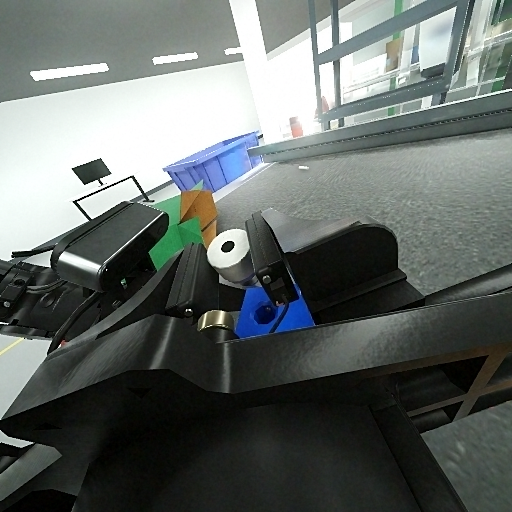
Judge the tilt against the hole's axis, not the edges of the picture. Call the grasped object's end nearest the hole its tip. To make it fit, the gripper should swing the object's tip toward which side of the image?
Left
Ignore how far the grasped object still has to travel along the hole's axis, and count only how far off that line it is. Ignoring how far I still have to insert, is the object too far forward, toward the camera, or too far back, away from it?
It's too far back.
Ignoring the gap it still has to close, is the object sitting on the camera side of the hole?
No
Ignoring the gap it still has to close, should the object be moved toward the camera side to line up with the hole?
Yes
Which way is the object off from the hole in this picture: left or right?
right
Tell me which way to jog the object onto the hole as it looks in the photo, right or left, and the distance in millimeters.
Left, 1.5 millimeters
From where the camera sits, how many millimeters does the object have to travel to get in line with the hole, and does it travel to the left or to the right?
1.5 mm, to the left
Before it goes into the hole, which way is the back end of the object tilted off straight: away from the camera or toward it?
The back end is tilted 16° toward the camera.
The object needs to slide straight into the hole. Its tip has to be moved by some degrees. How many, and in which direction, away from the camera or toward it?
16 degrees, toward the camera.
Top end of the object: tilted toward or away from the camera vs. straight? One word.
toward
